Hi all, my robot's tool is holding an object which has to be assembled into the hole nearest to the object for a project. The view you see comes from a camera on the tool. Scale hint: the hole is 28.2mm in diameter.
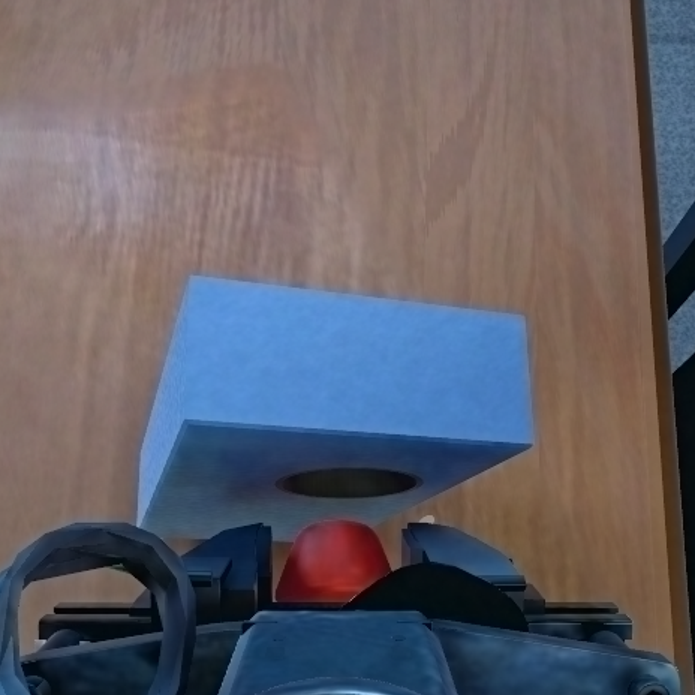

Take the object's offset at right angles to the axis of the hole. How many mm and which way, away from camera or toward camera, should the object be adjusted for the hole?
7.7 mm toward the camera.

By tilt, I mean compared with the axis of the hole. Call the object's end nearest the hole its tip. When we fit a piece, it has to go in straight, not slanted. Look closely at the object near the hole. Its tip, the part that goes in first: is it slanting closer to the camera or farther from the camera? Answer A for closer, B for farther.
B

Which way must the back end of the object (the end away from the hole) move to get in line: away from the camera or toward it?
Away from the camera

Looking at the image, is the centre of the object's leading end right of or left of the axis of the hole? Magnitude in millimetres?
left, 2.6 mm

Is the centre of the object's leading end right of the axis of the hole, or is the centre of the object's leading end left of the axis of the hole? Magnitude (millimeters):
left, 2.6 mm

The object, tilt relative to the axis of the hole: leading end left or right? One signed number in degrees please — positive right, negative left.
0.3

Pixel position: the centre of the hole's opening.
[349, 484]

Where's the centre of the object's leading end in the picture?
[337, 523]

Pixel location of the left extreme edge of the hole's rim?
[281, 485]

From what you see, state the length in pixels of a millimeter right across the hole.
4.8

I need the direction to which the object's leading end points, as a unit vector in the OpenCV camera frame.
[-0.01, -0.94, 0.34]

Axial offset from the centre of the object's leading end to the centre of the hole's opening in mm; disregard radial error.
6.9 mm

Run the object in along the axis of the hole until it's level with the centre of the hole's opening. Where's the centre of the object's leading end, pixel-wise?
[336, 492]
